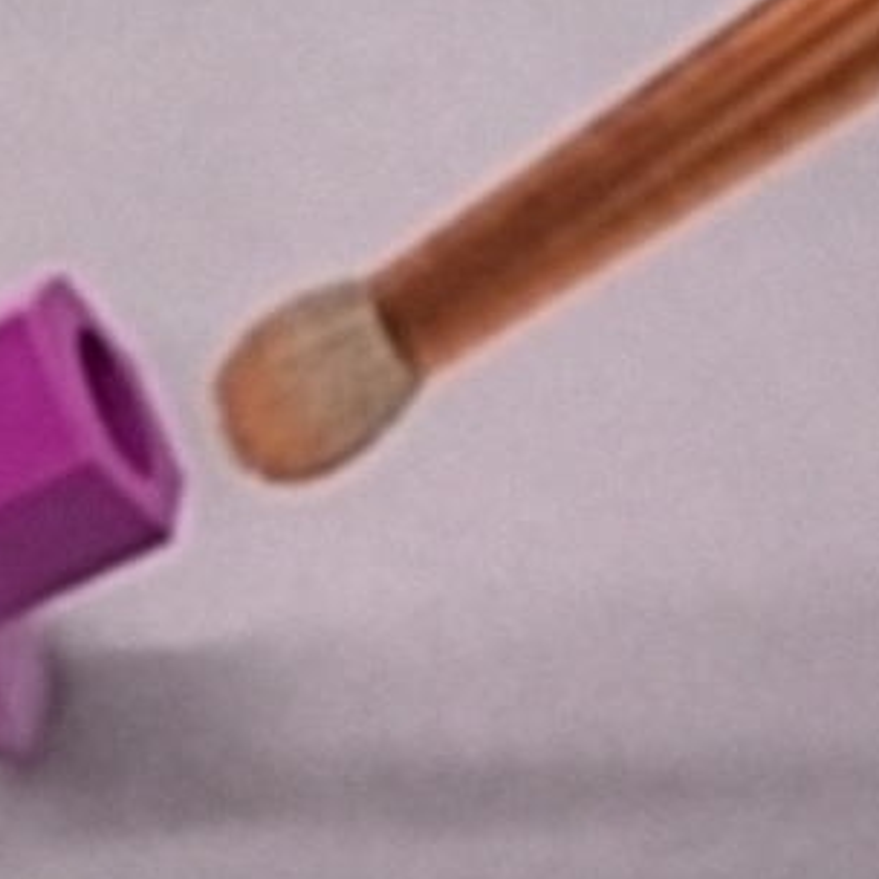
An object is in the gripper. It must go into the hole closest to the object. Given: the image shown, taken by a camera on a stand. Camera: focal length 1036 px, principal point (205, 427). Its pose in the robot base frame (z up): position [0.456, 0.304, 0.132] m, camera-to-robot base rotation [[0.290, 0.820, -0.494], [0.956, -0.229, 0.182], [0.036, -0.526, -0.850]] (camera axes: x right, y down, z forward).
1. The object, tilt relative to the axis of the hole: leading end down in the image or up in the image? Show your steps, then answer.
Leading end at (230, 435)
30 mm back along its center line: (608, 184)
If it were straight, that would be at (632, 235)
The difference has a component of 59.3 px up in the image
At about 16.47 px/mm, that's 59.3 / 16.47 = 3.6 mm
Its tail end leans asin(3.6 / 30) = 7° that way, so its leading end points down in the image
So: down
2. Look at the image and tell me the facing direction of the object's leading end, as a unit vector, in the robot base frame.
[-0.09, -0.67, -0.74]
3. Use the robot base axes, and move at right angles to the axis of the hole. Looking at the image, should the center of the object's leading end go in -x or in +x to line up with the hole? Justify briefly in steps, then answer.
Move down in the image ≈ -6.1 mm, along [0.85, 0.23, -0.47]
Move away from the camera ≈ 5.2 mm, along [-0.53, 0.38, -0.76]
x: -6.1 × 0.85 + 5.2 × -0.53 = -7.9 mm
So: -x
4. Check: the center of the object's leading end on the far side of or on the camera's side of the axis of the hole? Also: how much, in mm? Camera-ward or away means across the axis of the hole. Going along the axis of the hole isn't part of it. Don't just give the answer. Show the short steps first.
Leading end at (230, 435), hole at (116, 401)
Gap along the axis ≈ 7.9 mm
Pushed straight in, it lands at (135, 482)
Its miss has a component of 19.5 px towards the camera
Scale that way ≈ 3.78 px/mm
Offset = 19.5 / 3.78 = 5.2 mm
So: 5.2 mm to the camera's side
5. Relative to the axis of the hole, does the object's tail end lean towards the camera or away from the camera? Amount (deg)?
21° towards
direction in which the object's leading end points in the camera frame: [-0.69, 0.47, 0.55]
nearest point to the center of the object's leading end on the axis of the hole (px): (204, 355)
